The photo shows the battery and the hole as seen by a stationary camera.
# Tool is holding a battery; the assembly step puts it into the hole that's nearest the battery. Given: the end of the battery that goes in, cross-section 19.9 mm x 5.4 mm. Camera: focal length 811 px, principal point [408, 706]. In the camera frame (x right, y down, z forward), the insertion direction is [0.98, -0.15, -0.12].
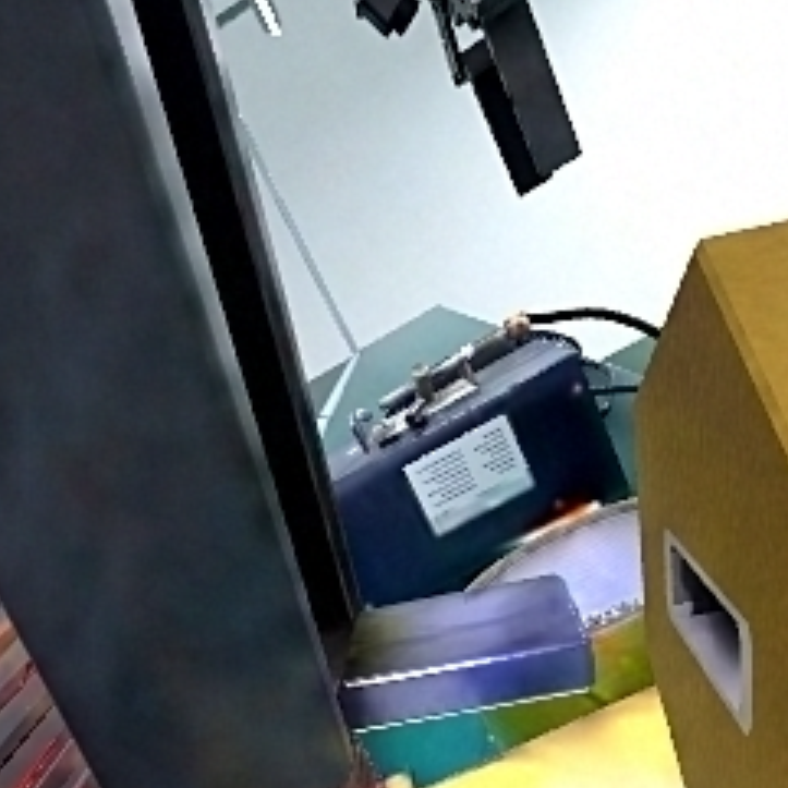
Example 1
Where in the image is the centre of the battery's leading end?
[579, 625]
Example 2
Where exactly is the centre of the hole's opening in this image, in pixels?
[701, 620]
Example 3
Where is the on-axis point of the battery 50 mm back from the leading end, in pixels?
[108, 713]
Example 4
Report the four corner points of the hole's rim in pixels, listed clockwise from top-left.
[670, 541], [740, 626], [740, 717], [673, 615]
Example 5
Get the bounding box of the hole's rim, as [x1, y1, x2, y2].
[670, 541, 740, 717]
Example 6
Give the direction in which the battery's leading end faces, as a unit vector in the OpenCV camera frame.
[0.98, -0.18, -0.13]
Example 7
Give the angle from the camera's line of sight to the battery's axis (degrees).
85 degrees
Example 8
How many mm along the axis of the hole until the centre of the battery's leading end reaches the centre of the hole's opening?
12 mm
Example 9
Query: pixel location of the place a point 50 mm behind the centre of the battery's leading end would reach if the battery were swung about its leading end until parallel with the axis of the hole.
[104, 702]
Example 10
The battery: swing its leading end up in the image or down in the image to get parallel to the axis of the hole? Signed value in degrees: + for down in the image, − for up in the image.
+1
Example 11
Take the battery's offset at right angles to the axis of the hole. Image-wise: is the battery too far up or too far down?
Too far up
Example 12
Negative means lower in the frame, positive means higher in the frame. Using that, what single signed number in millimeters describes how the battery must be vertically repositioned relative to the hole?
-1 mm
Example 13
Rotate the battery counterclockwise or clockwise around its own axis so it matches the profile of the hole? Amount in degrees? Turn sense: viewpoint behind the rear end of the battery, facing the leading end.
Clockwise, 2 degrees
